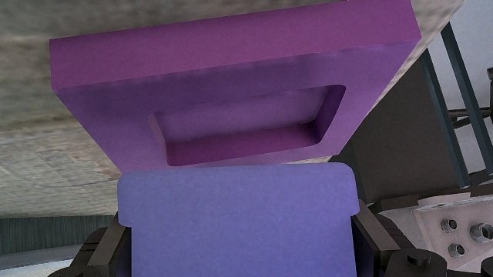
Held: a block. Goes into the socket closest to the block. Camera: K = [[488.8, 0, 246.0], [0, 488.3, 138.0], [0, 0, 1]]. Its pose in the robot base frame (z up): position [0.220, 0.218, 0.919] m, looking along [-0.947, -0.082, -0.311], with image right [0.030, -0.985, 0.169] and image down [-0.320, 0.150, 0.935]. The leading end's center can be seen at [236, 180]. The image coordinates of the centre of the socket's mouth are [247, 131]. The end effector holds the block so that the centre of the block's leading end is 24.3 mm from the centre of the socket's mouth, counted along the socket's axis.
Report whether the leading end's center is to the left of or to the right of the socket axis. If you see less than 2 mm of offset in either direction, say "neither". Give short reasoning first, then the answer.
Leading end at [236, 180], socket at [247, 131]
Gap along the axis ≈ 24.3 mm
Pushed straight in, it lands at [226, 117]
Its miss has a component of 18.5 px to the left
Scale that way ≈ 2.56 px/mm
Offset = 18.5 / 2.56 = 7.2 mm
=> left
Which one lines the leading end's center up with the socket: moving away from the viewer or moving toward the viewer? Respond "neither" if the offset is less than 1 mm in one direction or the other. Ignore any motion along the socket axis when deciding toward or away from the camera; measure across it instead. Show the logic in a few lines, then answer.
Leading end at [236, 180], socket at [247, 131]
Gap along the axis ≈ 24.3 mm
Pushed straight in, it lands at [226, 117]
Its miss has a component of 17.8 px toward the viewer
Scale that way ≈ 0.87 px/mm
Offset = 17.8 / 0.87 = 20.5 mm
=> away
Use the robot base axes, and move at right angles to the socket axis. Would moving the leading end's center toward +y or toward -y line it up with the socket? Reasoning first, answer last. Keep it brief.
Move to the right ≈ 7.2 mm, along [0.07, -1.00, 0.00]
Move away from the viewer ≈ 20.5 mm, along [-1.00, -0.07, 0.00]
y: 7.2 × -1.0 + 20.5 × -0.07 = -8.6 mm
=> -y
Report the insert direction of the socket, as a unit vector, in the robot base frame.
[0.00, 0.00, -1.00]
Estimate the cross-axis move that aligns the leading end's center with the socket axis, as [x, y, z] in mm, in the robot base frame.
[-19.9, -8.7, 0.0]
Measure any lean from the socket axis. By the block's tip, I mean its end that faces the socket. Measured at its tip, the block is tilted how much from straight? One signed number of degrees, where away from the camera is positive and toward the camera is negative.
-6°
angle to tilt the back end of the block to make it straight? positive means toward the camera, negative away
+6°
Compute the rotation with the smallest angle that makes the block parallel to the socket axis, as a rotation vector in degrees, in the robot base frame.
[7, 6, 0]
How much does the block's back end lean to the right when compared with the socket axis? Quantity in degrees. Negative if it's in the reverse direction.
-7
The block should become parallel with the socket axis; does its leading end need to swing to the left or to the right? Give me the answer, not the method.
left
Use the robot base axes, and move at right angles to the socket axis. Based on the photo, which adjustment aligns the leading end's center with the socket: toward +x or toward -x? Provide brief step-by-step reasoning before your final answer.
Move to the right ≈ 7.2 mm, along [0.07, -1.00, 0.00]
Move away from the viewer ≈ 20.5 mm, along [-1.00, -0.07, 0.00]
x: 7.2 × 0.07 + 20.5 × -1.0 = -20.0 mm
=> -x
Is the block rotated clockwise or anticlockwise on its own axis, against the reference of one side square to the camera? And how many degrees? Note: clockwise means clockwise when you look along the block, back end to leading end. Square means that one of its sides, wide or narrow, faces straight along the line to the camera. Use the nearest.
1 deg clockwise
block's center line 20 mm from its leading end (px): [239, 237]
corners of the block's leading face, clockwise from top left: [116, 169], [357, 159], [316, 187], [153, 194]
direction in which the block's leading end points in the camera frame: [-0.05, -0.98, 0.21]
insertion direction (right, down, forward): [-0.17, -0.94, 0.31]
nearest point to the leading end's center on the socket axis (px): [258, 188]
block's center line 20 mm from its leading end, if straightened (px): [246, 236]
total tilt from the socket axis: 9 deg
